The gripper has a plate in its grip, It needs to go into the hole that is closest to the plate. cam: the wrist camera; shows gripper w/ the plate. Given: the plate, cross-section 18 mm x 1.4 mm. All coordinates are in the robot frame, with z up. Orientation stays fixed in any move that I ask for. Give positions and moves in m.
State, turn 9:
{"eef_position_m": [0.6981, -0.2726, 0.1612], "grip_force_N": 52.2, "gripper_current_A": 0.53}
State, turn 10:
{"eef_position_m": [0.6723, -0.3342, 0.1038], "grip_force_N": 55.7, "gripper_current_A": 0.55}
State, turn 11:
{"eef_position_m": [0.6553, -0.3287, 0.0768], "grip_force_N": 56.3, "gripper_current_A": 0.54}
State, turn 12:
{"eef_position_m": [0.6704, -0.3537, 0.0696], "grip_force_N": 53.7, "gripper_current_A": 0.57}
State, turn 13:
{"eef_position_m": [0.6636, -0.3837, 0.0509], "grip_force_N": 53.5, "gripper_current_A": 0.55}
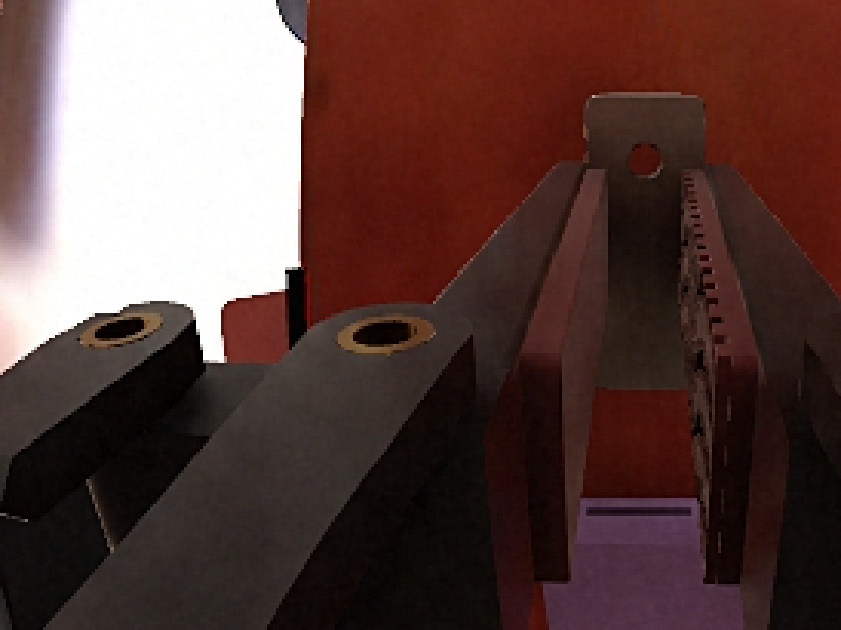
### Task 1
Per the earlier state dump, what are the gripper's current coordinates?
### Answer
[0.6636, -0.3837, 0.0509]
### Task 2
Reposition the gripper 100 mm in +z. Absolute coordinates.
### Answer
[0.6636, -0.3837, 0.1509]
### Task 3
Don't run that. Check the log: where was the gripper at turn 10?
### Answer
[0.6723, -0.3342, 0.1038]
